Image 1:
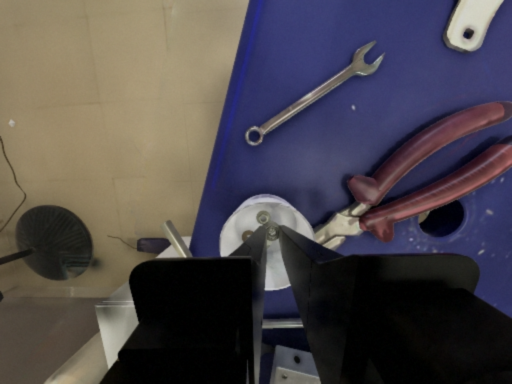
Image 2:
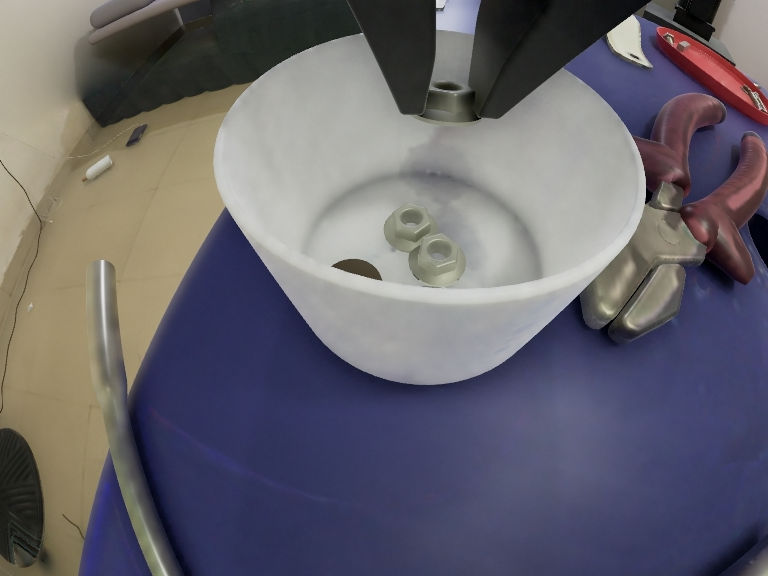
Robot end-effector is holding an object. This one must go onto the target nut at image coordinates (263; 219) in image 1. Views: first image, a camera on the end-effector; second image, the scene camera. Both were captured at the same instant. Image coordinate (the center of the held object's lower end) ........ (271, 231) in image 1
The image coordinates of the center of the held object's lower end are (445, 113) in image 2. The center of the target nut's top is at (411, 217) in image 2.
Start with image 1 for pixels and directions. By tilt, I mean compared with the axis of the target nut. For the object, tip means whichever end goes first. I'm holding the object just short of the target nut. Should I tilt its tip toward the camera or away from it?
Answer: Toward the camera.
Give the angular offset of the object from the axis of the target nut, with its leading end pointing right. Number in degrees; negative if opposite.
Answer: -3
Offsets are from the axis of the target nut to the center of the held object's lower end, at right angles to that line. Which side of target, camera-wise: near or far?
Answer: Near.
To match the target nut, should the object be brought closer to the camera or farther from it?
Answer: Farther
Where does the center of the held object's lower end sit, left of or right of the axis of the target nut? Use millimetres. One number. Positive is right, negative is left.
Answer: 5.9
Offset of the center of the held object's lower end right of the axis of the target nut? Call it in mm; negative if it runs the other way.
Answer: 5.9
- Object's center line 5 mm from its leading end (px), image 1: (272, 232)
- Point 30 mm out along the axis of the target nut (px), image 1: (263, 232)
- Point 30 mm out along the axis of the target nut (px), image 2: (414, 113)
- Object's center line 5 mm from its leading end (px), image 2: (447, 88)
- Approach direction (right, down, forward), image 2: [0.04, 0.47, 0.88]
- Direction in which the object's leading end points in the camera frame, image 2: [0.00, 0.67, 0.74]
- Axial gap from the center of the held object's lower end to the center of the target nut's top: 29.5 mm
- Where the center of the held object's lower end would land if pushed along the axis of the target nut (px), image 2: (434, 213)
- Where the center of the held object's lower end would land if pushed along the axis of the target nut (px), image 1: (269, 218)
